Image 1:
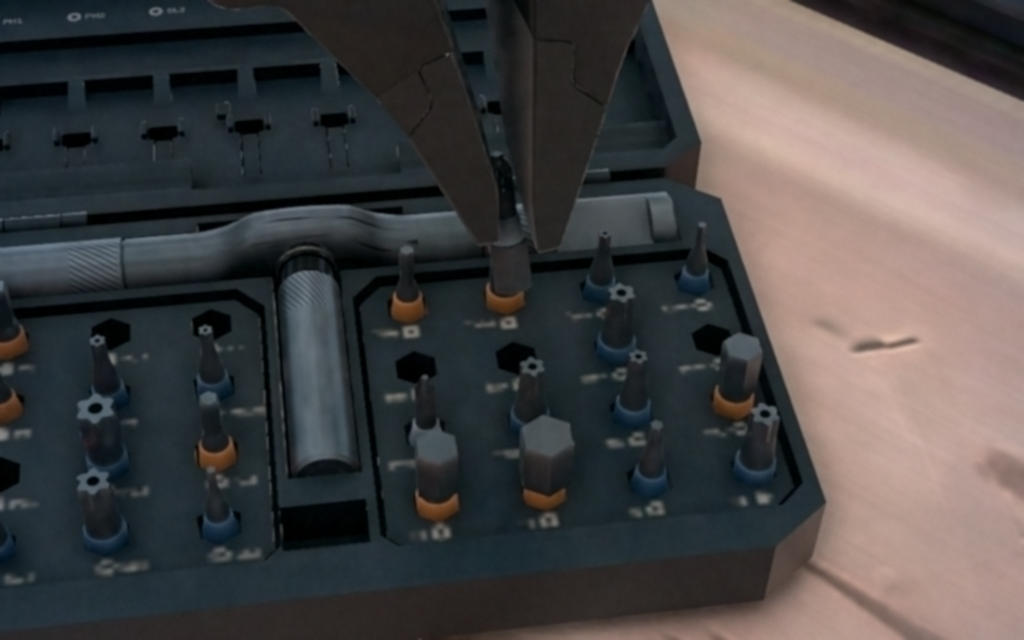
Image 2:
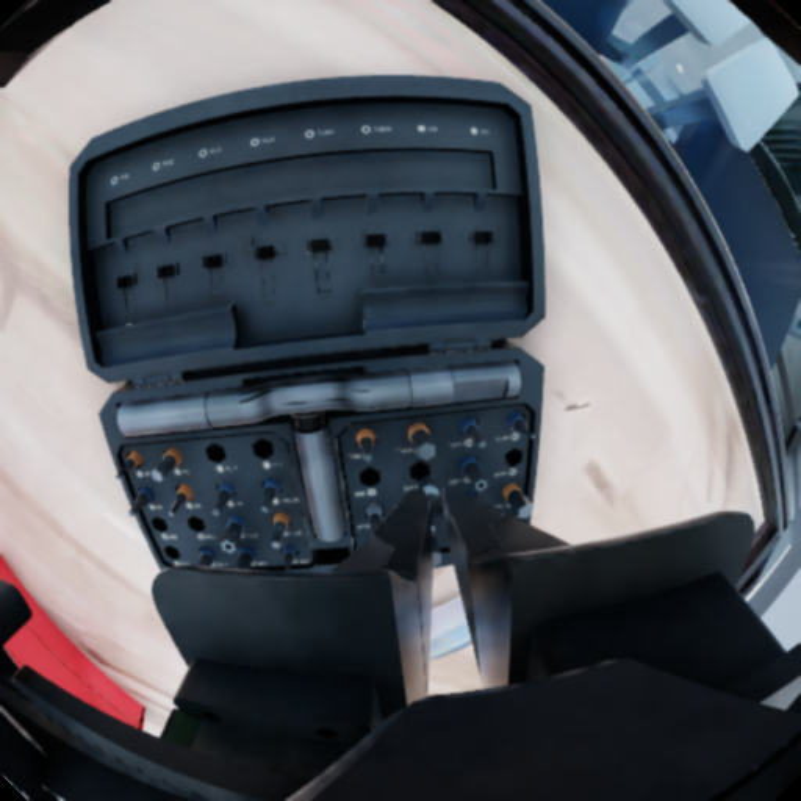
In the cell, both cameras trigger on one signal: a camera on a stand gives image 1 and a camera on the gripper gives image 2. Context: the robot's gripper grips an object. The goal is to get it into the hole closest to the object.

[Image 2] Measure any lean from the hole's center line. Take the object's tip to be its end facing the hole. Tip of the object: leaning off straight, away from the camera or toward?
Away

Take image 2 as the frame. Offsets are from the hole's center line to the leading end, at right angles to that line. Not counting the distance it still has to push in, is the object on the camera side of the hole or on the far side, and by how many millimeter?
On the camera side, 3.2 mm.

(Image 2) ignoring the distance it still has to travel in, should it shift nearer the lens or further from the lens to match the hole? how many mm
further from the lens, 3.2 mm
